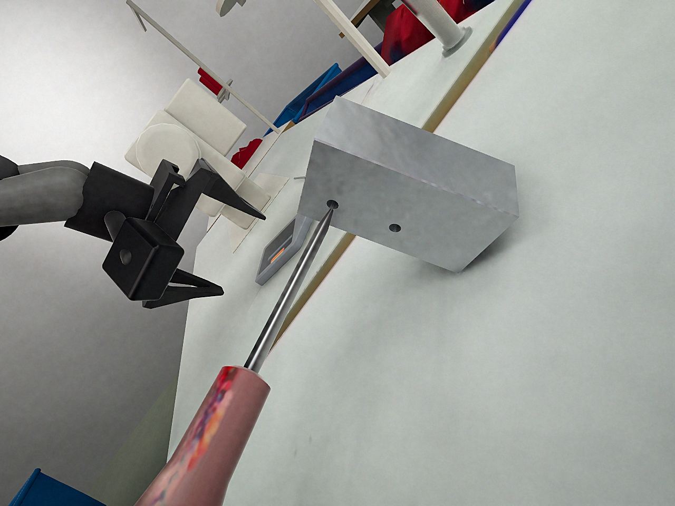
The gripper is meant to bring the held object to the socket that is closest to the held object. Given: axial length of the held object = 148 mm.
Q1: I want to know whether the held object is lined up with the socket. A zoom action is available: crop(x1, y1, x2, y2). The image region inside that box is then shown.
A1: crop(250, 170, 350, 270)
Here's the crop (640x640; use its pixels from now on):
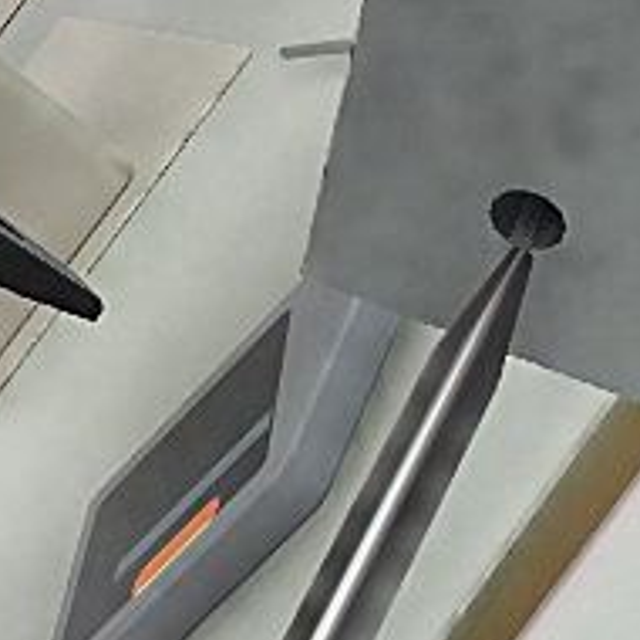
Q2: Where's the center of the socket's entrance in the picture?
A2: (527, 220)
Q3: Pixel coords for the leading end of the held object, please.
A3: (521, 257)
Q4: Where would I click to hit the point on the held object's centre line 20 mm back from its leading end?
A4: (416, 465)
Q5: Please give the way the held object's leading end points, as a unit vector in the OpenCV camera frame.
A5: [0.31, -0.71, 0.63]
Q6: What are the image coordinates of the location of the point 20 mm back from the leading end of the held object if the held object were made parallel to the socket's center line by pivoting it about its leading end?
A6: (435, 483)
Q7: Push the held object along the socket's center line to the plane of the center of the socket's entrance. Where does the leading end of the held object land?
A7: (532, 226)
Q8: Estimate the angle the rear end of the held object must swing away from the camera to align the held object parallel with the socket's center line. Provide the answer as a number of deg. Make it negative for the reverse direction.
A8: 2.7
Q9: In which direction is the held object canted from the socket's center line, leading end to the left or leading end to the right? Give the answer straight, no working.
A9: Right
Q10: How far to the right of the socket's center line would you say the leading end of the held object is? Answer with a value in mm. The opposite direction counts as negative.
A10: 0
